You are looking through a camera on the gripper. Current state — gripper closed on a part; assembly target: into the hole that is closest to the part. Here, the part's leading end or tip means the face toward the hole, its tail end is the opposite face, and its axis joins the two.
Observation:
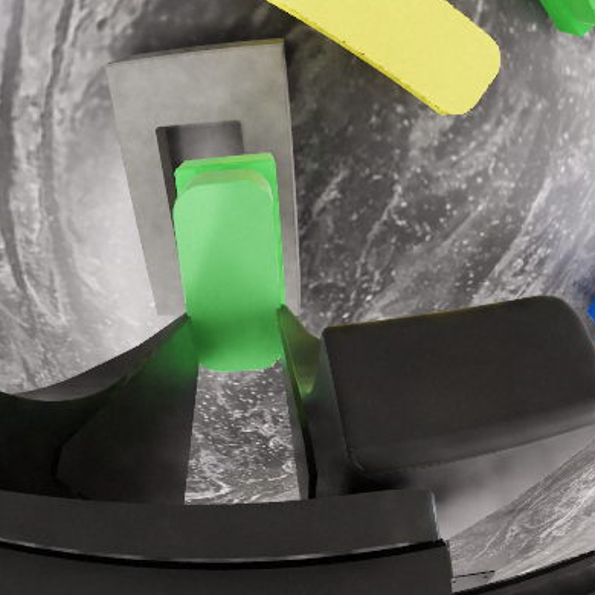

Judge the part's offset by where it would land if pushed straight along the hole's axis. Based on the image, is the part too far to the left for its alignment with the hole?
No

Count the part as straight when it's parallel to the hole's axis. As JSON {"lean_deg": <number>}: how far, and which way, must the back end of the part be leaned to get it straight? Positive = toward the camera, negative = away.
{"lean_deg": -12}

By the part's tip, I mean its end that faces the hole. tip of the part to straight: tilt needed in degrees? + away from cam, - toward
-12°
